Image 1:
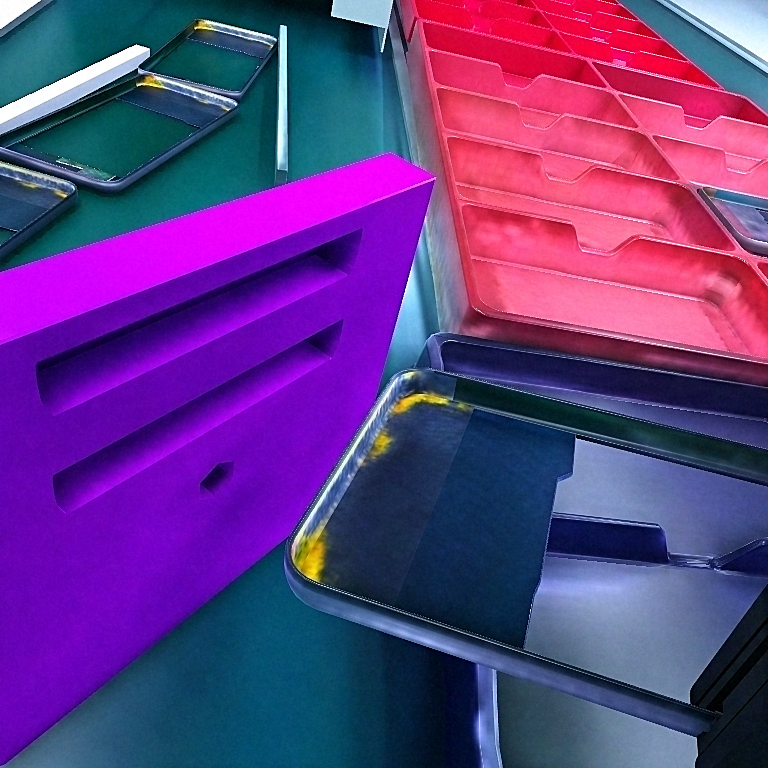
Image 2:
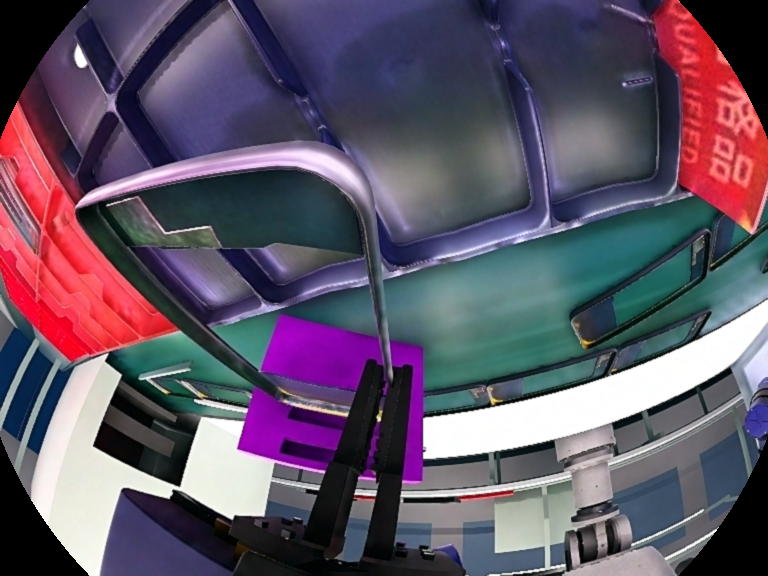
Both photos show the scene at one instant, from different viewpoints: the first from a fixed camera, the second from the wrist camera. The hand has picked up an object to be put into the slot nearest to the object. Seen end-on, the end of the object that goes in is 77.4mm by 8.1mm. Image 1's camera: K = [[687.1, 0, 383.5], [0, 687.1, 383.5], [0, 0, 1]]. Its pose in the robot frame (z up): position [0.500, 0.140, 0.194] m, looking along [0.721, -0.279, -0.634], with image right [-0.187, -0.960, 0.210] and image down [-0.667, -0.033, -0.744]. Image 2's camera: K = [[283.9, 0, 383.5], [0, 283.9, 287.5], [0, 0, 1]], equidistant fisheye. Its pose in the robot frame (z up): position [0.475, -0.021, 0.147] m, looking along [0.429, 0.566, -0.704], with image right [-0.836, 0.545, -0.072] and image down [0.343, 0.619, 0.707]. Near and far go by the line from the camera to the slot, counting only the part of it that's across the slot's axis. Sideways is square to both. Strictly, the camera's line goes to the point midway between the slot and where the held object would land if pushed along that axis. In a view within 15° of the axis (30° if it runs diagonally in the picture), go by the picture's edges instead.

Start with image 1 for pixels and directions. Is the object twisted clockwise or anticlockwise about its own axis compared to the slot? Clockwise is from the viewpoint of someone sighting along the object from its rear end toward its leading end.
clockwise

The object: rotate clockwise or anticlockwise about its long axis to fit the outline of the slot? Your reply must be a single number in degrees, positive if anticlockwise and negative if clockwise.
4
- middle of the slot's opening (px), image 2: (342, 422)
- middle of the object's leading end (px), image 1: (346, 456)

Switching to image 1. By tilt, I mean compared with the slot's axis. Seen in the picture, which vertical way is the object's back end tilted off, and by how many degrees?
Up, 21°

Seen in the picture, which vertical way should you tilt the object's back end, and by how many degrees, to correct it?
Down, 21°
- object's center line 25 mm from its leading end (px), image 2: (327, 401)
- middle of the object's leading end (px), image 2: (337, 409)
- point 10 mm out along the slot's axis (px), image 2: (345, 418)

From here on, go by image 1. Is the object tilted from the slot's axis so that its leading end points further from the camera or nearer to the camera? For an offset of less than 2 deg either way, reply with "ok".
nearer

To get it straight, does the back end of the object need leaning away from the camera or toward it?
Toward the camera
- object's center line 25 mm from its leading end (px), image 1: (457, 487)
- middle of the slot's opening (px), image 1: (223, 403)
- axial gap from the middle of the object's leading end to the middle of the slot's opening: 30.0 mm
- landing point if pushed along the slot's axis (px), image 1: (250, 384)
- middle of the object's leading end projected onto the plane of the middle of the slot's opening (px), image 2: (331, 421)

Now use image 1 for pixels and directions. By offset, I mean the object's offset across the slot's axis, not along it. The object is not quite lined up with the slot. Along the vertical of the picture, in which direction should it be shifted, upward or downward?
Downward
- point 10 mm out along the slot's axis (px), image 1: (253, 427)
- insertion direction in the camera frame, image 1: [-0.77, -0.53, 0.36]

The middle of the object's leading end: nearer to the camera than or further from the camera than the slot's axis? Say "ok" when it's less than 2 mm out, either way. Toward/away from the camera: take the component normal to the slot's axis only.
further

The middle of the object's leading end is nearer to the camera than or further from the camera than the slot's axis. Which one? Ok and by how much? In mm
4.0 mm further

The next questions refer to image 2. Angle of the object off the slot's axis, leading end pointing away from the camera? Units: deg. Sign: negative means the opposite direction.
15

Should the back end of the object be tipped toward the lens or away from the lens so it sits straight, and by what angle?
Away from the lens, 15°
